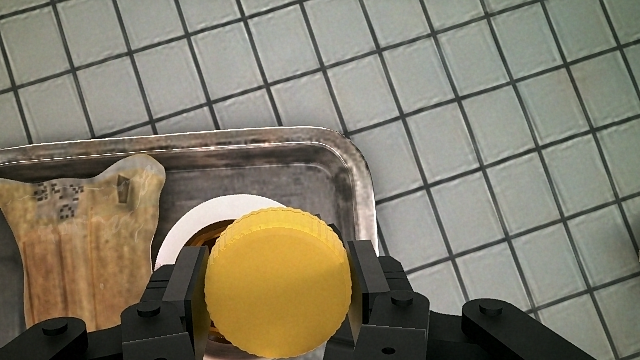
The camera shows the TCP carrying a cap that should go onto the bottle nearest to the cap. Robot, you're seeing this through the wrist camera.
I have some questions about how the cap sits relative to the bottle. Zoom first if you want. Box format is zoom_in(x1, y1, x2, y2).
zoom_in(160, 30, 490, 360)
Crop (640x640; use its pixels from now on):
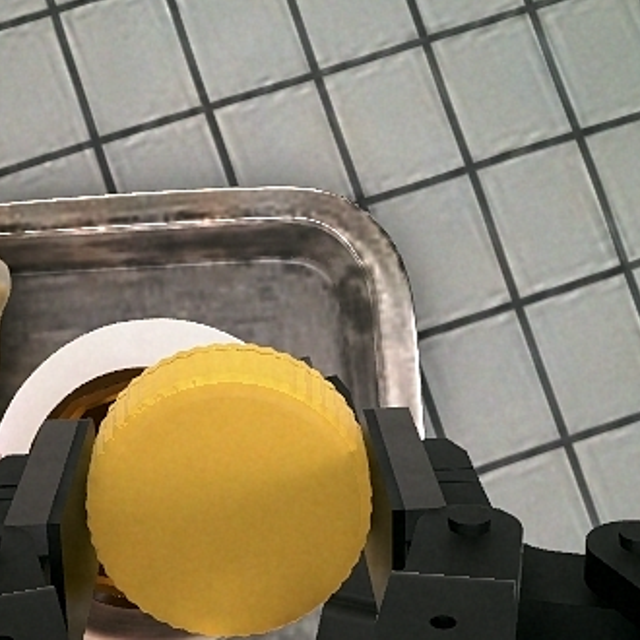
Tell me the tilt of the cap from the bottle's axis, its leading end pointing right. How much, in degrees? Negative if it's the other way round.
-1.0
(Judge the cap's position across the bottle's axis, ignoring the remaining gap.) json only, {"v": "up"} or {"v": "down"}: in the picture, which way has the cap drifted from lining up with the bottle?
{"v": "up"}
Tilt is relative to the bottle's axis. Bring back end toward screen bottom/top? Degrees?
Toward screen top, 22.1°
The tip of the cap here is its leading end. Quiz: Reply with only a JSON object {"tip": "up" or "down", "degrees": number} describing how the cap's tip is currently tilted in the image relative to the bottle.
{"tip": "up", "degrees": 22.1}
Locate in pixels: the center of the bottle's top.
[134, 489]
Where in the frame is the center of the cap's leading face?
[230, 473]
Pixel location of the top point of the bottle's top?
[136, 381]
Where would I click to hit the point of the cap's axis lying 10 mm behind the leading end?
[229, 502]
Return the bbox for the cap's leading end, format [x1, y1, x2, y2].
[91, 341, 368, 598]
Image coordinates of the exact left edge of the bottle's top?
[26, 489]
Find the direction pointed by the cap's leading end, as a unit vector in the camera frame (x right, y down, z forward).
[-0.05, -0.27, 0.96]
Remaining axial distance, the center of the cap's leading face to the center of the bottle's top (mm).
Hard to tell from nearly end-on: roughly 4 to 27 mm. A side view would settle it.
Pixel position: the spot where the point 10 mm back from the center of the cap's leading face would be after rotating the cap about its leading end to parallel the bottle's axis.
[228, 474]
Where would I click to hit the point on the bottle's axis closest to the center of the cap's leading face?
[121, 493]
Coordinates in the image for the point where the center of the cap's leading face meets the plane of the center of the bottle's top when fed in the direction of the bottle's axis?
[233, 470]
